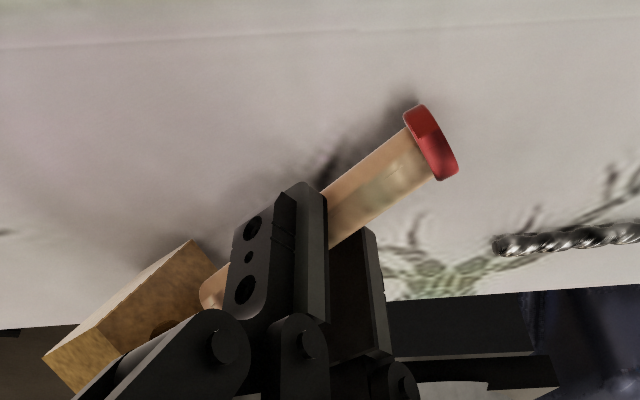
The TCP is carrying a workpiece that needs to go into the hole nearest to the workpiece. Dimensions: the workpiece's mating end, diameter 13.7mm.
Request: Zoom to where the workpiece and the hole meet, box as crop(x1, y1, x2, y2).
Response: crop(120, 220, 300, 400)
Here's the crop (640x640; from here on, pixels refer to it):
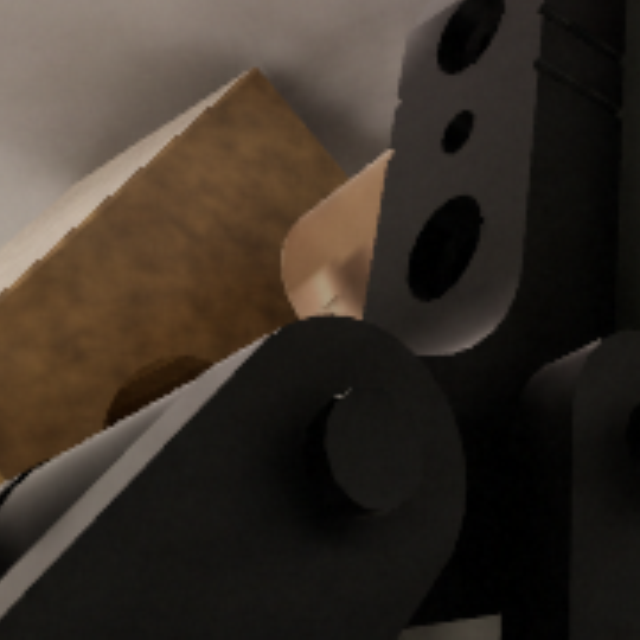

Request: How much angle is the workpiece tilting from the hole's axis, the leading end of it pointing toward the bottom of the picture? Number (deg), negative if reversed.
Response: 7

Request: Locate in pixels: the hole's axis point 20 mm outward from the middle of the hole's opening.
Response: (343, 377)

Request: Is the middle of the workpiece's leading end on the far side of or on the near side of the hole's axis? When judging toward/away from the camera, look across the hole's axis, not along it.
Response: Far side

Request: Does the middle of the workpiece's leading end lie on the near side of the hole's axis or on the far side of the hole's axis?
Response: Far side

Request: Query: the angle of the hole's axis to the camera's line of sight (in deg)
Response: 35

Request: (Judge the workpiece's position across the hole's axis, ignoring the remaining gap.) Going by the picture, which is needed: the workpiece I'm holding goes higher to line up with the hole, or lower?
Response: lower

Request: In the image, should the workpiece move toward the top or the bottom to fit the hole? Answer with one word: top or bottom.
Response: bottom

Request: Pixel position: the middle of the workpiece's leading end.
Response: (341, 287)

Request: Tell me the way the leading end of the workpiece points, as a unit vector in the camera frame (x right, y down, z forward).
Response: [-0.73, 0.55, 0.40]

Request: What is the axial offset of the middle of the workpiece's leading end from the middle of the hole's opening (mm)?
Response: 6.6

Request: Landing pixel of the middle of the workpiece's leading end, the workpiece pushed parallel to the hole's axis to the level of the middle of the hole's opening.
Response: (295, 310)

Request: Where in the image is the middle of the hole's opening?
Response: (188, 449)

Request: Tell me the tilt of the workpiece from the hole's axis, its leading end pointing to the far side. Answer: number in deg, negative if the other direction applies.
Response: -6
